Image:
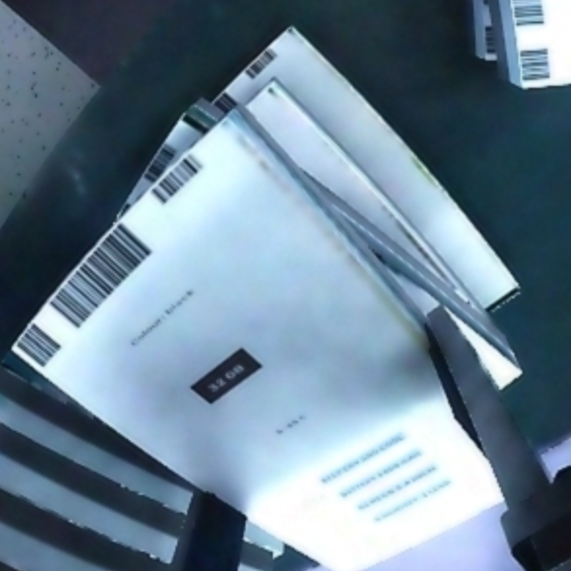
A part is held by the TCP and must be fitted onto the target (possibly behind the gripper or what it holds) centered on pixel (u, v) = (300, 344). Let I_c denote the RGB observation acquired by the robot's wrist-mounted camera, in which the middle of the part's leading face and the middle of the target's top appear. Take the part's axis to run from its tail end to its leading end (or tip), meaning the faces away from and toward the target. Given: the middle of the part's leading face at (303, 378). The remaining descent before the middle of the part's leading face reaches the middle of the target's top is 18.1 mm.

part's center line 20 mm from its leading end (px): (304, 420)
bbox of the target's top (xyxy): [60, 110, 524, 484]
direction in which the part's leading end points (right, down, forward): [-0.06, -0.59, 0.80]
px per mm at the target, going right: 2.8
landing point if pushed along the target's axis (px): (303, 344)
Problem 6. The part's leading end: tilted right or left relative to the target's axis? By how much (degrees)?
left, 0.9°
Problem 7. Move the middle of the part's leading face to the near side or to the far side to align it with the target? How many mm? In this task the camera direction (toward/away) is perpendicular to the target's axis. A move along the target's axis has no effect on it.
far side, 0.1 mm
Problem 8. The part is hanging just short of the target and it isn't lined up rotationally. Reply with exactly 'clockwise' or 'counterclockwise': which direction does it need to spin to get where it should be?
counterclockwise
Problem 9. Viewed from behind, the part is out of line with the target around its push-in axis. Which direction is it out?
Clockwise
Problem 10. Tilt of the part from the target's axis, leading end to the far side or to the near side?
far side
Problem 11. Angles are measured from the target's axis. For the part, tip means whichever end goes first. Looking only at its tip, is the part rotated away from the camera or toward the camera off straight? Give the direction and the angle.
Away from the camera, 3.2°
